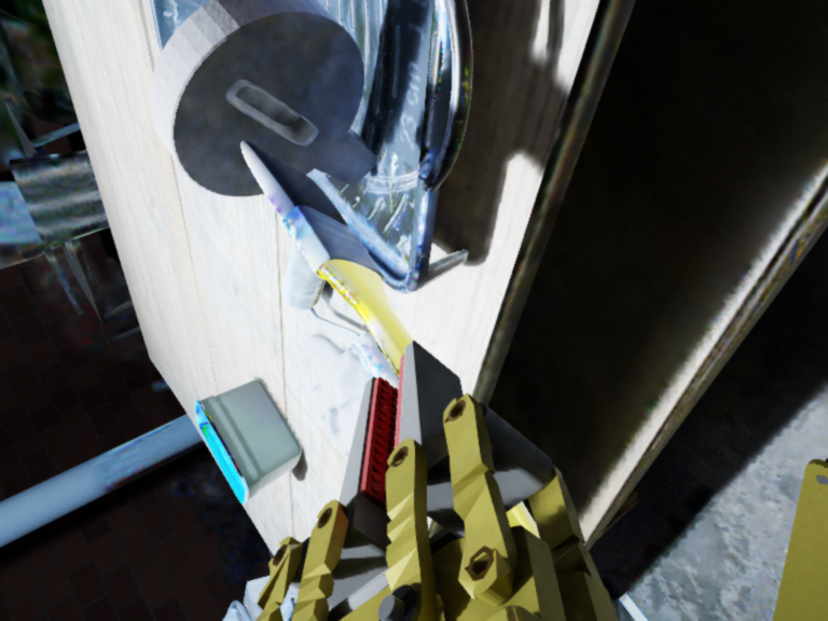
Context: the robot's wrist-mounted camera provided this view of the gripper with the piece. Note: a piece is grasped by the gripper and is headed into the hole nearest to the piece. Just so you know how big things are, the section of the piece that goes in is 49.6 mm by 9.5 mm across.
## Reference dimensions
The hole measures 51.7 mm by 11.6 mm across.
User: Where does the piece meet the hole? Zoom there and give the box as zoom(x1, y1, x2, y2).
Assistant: zoom(90, 60, 460, 430)
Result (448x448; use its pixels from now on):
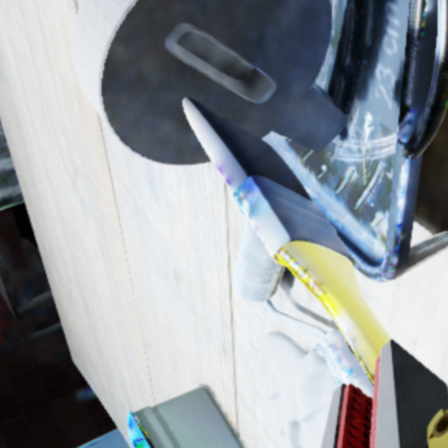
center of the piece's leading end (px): (227, 124)
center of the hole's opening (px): (225, 67)
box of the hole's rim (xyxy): [172, 28, 271, 99]
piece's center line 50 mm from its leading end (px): (292, 223)
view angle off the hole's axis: 47.7°
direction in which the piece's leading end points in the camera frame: [-0.53, -0.77, 0.35]
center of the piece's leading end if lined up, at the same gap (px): (246, 92)
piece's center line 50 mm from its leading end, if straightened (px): (300, 218)
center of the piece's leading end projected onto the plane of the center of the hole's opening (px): (207, 98)
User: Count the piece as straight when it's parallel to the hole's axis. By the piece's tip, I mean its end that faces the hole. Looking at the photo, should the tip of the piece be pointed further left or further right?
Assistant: It should be pointed further left.
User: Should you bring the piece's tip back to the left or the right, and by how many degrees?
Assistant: The left, 3.7°
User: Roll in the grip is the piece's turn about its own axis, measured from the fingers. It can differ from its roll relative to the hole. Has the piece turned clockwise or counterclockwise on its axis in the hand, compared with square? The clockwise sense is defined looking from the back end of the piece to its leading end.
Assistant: clockwise
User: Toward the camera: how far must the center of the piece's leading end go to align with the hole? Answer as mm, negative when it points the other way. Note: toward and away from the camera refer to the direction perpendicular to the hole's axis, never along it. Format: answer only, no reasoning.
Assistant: 6.7
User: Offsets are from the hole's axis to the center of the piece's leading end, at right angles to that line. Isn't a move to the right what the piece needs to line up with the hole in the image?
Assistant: Yes
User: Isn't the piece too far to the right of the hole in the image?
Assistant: No
